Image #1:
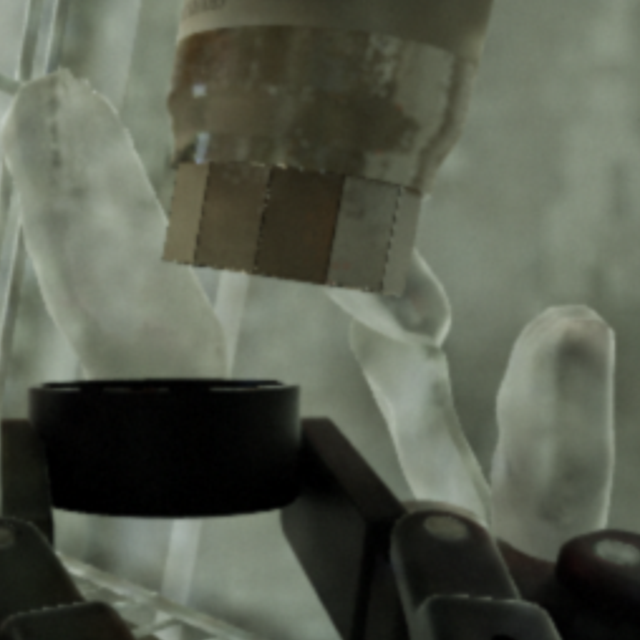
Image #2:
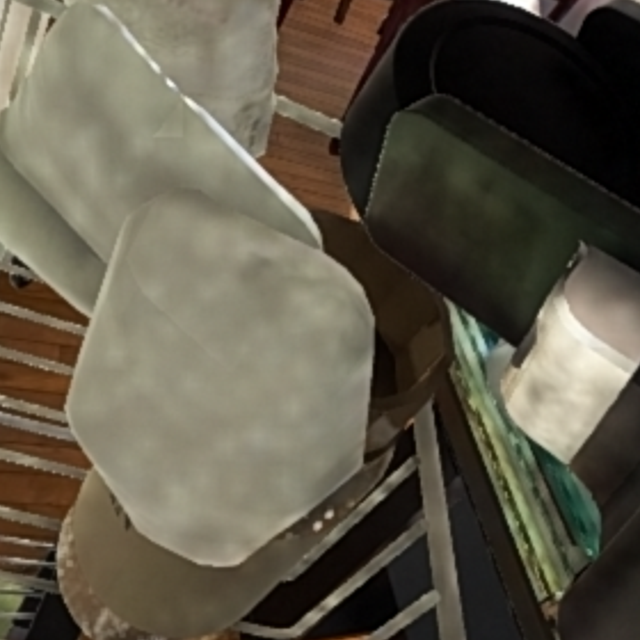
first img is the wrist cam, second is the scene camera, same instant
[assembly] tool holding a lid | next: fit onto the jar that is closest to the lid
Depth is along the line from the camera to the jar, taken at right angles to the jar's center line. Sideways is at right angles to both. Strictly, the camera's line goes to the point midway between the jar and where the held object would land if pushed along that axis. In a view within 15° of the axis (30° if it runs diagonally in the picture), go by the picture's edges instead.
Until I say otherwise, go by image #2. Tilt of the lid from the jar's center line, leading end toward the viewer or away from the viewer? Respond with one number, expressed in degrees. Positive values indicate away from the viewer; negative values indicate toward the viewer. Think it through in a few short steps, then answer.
If it were straight, the lid would be seen about 59° from end-on
It's seen about 49° from end-on
Its rear end leans 59 - 49 = 10° toward the viewer, so its leading end points away from the viewer
Final answer: 10

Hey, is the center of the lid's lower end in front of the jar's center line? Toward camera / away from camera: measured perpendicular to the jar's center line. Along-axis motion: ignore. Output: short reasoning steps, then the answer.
Image #2: leading end at (467, 184), jar at (349, 300)
Image #1: leading end at (160, 383), jar at (277, 278)
Let g be the gap along the axis, d the offset away from image #2's camera, and s the offset to the right in image #2
s ≈ 3.9 mm
In image #2 it looks 25.6 mm out along the axis: 0.74 g + 0.67 d - 0.01 s = 25.6
In image #1 it looks -15.4 mm across the axis (right is positive): -1.0 d + 0.07 s = -15.4
Solving: g = 20.5 mm, d = 15.7 mm
Final answer: No

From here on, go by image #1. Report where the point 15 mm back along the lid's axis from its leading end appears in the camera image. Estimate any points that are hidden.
(162, 473)

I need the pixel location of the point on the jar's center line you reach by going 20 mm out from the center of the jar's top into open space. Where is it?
(255, 396)

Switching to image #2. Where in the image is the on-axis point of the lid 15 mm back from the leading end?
(521, 126)

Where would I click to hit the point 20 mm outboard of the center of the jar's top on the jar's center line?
(411, 216)

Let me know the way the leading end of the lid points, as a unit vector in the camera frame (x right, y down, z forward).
[-0.40, 0.51, 0.76]

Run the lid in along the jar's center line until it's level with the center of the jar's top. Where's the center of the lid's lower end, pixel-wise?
(405, 265)

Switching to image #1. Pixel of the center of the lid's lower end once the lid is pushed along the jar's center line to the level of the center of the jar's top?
(182, 263)

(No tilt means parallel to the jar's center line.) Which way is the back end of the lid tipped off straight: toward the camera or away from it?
The back end is tipped toward the camera.
